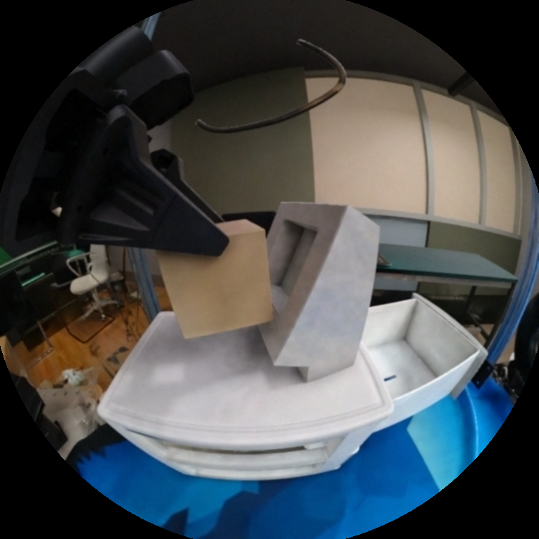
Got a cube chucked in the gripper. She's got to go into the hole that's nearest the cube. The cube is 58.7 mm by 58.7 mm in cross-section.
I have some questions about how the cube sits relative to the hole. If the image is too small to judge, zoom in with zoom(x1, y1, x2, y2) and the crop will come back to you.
zoom(120, 170, 380, 430)
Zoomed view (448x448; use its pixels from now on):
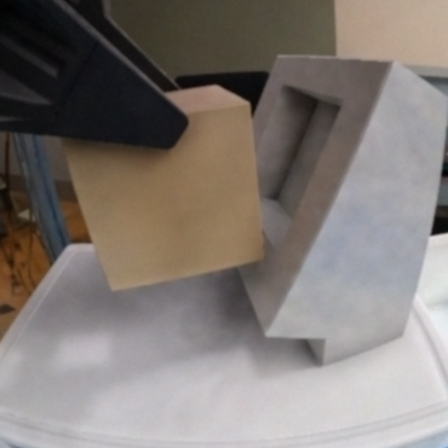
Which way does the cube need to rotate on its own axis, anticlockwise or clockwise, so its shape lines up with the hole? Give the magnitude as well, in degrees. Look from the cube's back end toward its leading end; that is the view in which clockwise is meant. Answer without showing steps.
Anticlockwise, 1°
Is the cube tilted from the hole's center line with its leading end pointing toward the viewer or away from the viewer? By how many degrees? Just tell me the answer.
Toward, 5°
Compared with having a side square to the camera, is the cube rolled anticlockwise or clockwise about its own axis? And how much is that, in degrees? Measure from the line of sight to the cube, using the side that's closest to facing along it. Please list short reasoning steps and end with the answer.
Across its leading end, its midline runs from (229, 91) to (245, 223)
Square to the camera, that would run from (225, 93) to (250, 230)
So it's rolled about 20° clockwise
So: Clockwise, 20°
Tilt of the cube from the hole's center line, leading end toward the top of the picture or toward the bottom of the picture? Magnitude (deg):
Up, 27°
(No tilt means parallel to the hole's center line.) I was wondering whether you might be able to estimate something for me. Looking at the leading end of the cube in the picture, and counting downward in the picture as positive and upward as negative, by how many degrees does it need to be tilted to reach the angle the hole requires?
+27°
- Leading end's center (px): (237, 162)
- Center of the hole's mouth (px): (281, 155)
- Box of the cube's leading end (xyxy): [216, 84, 265, 259]
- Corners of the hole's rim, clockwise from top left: (283, 84), (344, 99), (277, 252), (240, 191)
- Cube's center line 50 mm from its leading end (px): (117, 184)
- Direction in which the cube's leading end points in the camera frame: [0.95, -0.19, 0.24]
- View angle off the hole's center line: 66°
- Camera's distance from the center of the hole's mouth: 14.2 cm
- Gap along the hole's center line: 16.9 mm
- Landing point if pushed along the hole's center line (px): (273, 173)
